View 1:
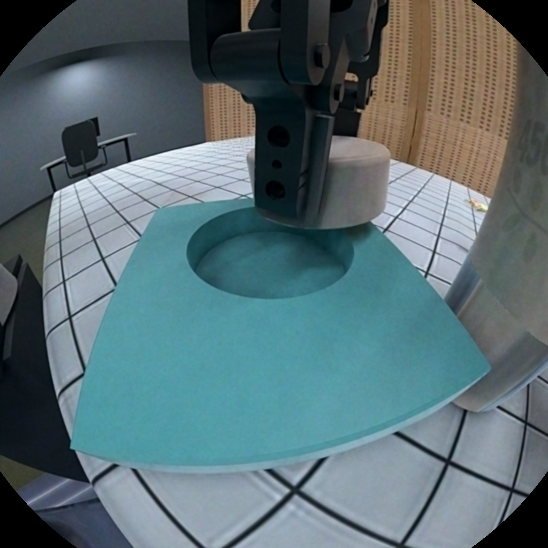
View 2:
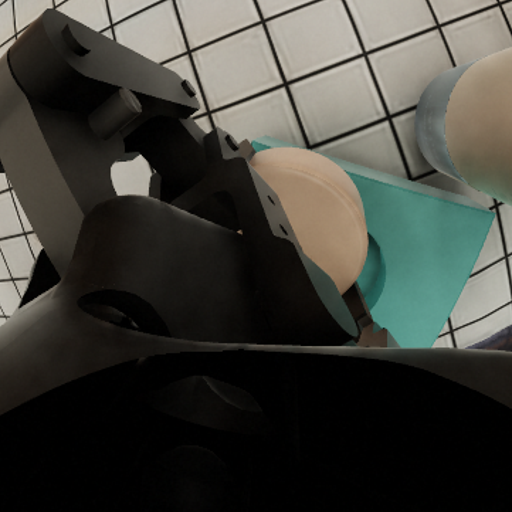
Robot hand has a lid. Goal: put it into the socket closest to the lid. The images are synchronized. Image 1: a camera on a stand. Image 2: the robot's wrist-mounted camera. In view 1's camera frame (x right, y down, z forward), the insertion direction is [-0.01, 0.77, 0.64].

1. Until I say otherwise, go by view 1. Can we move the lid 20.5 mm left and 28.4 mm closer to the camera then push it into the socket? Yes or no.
No. Swing the lid's back end 7.8 degrees right and 2.2 degrees farther from the camera, pivoting on its leading end. Then make that move, and slide it straight in.
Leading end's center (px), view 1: (320, 197)
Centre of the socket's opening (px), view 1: (270, 238)
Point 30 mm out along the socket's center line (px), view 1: (270, 164)
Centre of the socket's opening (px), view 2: (314, 278)
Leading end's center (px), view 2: (288, 218)
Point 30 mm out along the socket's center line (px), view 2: (312, 311)
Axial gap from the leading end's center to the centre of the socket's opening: 8.8 mm
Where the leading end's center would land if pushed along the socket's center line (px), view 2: (290, 213)
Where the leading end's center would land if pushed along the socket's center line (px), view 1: (318, 213)
